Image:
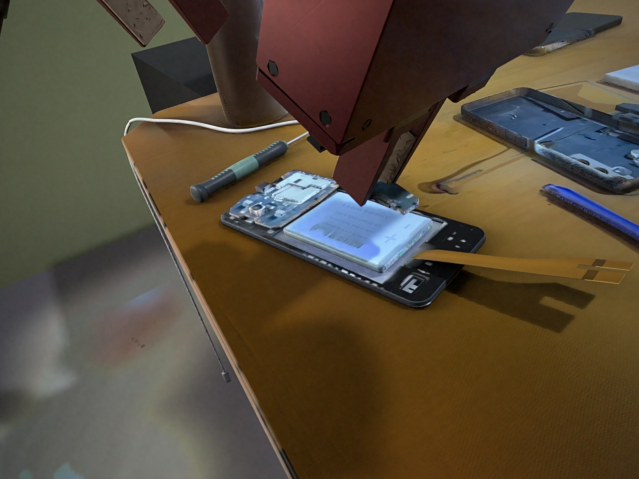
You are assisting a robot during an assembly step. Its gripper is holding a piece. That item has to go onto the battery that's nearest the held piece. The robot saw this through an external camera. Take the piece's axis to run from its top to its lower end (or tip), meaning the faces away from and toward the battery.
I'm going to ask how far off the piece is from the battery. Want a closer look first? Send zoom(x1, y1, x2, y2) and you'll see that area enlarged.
zoom(230, 10, 600, 380)
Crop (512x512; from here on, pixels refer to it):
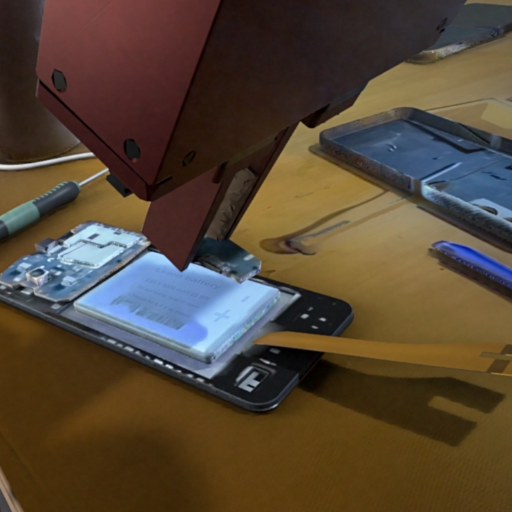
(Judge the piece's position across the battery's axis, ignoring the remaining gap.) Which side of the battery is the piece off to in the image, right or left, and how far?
Right, 15.6 mm
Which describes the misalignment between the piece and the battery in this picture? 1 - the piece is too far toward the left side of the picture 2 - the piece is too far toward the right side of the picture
2
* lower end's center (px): [207, 253]
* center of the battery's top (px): [173, 296]
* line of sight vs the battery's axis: 56°
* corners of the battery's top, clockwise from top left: [70, 302], [145, 248], [282, 288], [210, 358]
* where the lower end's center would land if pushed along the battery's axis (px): [211, 314]
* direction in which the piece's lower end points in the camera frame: [0.12, 0.80, 0.58]
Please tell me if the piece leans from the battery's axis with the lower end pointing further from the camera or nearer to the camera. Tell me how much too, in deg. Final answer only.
further, 1°
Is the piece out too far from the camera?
No
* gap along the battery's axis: 2.94 cm
